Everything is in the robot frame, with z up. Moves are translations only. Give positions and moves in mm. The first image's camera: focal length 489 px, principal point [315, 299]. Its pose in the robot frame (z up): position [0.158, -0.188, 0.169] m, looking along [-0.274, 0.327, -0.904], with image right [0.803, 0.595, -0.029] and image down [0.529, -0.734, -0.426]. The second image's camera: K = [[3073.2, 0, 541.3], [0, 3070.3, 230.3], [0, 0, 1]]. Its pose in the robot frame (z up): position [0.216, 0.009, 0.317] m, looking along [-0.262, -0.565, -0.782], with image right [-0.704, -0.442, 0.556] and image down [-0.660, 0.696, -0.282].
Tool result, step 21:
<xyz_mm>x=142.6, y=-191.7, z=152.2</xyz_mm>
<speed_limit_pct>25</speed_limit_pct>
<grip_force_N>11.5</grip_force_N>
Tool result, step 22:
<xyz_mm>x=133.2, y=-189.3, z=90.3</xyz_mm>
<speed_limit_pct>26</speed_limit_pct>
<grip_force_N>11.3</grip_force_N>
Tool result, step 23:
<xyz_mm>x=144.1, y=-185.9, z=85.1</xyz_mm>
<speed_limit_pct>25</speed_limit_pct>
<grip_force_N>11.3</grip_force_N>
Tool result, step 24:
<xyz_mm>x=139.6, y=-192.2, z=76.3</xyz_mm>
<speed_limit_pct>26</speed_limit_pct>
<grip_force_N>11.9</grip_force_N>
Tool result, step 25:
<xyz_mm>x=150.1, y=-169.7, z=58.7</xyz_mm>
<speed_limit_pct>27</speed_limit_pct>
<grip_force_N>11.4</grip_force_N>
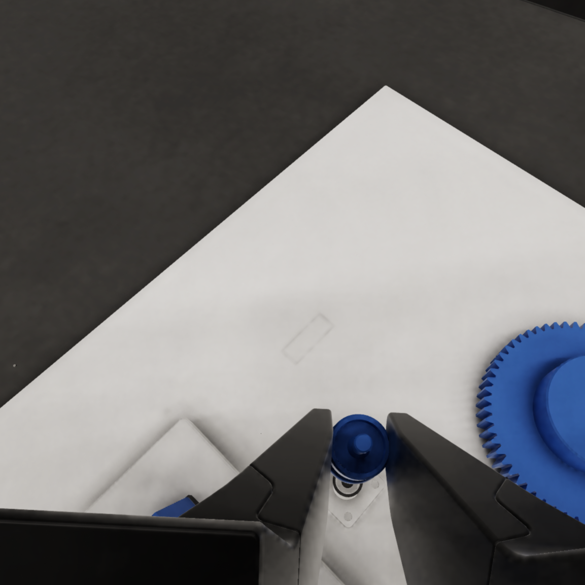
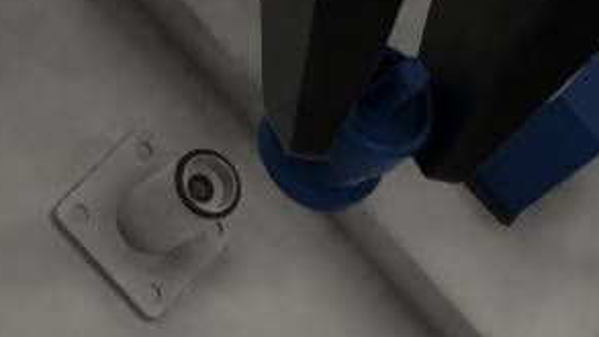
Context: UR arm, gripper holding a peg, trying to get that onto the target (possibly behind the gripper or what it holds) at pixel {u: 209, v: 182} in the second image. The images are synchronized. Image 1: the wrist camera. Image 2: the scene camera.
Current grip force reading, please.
11.4 N
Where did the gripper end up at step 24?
x=139.6, y=-192.2, z=76.3
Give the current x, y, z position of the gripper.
x=150.1, y=-169.7, z=58.7
